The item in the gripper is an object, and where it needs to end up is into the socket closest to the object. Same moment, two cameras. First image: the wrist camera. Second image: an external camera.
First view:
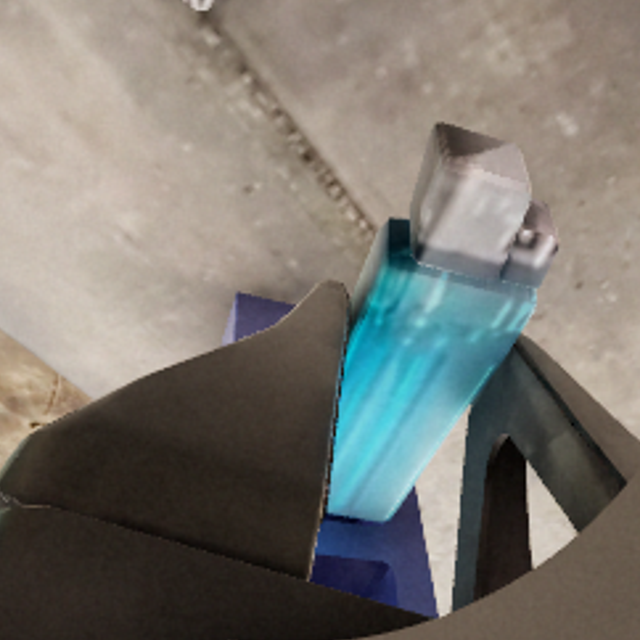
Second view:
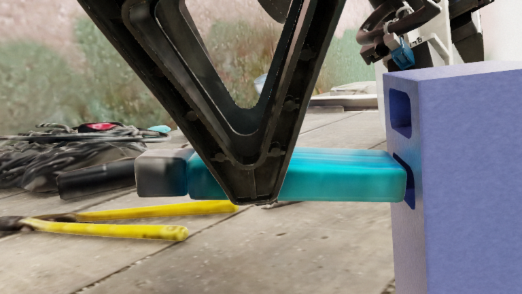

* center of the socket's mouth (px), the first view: (326, 493)
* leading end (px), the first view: (333, 495)
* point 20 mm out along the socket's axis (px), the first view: (358, 426)
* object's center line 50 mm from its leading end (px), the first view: (415, 327)
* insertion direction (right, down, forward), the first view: [-0.35, 0.73, 0.58]
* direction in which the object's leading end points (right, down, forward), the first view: [-0.30, 0.65, 0.70]
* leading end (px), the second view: (398, 175)
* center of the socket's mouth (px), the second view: (402, 179)
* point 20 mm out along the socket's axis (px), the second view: (339, 185)
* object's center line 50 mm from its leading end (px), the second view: (242, 173)
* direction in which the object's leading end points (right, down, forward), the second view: [1.00, 0.01, 0.01]
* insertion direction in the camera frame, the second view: [0.99, -0.10, -0.08]
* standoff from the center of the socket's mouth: 1.1 mm
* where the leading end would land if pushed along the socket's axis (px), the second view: (401, 175)
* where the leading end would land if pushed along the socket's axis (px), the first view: (332, 498)

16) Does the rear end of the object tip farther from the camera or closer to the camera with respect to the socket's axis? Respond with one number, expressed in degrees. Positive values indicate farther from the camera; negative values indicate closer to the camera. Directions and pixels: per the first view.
-9

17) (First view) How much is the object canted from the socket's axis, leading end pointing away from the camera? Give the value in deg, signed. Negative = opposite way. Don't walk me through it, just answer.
9

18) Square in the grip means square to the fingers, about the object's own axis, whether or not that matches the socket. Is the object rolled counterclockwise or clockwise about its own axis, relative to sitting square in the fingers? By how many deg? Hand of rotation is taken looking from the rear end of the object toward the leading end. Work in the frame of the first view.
counterclockwise, 9°

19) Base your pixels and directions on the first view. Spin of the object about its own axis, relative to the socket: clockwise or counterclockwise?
clockwise

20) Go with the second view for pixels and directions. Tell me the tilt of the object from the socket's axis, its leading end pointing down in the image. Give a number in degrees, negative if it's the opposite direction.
6

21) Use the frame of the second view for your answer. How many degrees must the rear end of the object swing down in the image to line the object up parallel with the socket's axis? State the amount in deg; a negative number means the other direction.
6
